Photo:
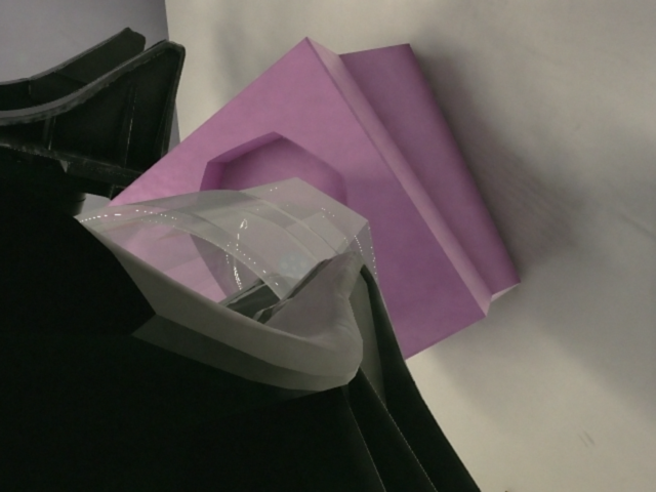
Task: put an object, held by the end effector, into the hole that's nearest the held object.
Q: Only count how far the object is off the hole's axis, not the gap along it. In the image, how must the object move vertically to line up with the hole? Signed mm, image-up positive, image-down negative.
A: +17.8 mm
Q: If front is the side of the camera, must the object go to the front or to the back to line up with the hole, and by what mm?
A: To the back, 8.5 mm.
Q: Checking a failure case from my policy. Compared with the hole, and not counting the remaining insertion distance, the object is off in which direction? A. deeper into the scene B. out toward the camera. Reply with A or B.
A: B
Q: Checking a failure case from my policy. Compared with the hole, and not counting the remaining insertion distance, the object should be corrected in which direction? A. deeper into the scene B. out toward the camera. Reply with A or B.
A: A
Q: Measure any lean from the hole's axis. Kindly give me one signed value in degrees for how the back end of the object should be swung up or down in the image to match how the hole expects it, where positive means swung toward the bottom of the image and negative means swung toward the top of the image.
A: -9°
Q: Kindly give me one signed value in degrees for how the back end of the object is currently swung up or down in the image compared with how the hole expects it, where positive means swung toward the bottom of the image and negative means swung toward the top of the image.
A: +9°
